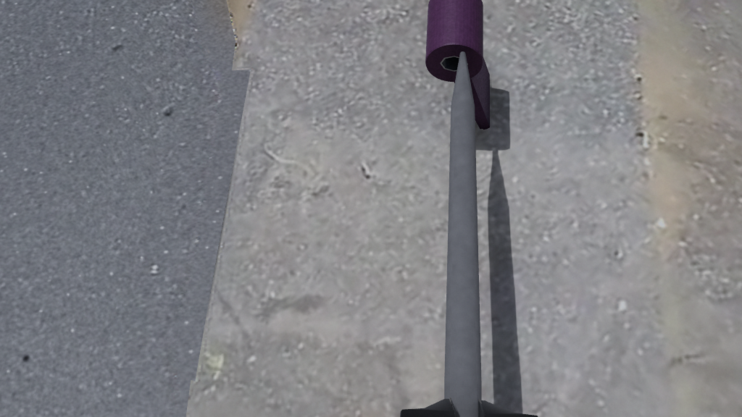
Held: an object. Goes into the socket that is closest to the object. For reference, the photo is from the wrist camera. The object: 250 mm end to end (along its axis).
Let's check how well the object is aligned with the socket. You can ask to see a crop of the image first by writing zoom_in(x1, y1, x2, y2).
zoom_in(390, 10, 520, 140)
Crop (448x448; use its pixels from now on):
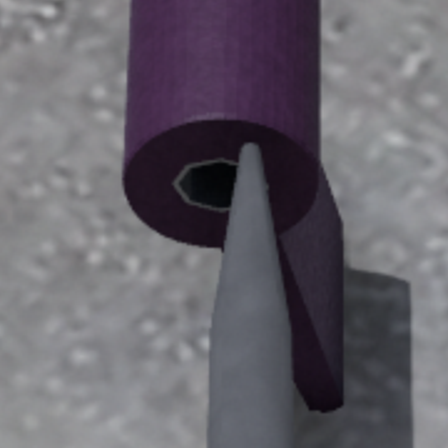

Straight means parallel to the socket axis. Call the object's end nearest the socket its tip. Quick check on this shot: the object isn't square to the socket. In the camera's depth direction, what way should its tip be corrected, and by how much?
Toward the camera, 4°

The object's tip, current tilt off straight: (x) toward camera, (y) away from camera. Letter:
y

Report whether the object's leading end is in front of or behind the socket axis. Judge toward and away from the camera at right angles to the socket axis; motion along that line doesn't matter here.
In front

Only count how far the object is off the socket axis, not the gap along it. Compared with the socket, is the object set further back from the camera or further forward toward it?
Further forward

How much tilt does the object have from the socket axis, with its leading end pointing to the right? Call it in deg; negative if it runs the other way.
-1

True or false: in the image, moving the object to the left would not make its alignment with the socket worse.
True

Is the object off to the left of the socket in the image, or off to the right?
It's off to the right.
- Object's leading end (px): (250, 149)
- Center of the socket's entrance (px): (220, 185)
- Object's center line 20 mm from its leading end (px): (250, 293)
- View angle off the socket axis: 49°
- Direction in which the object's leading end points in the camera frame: [0.06, -0.82, 0.58]
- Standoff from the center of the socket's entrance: 0.9 mm
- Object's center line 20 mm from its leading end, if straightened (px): (247, 302)
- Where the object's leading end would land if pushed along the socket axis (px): (250, 143)
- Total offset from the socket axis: 7.2 mm
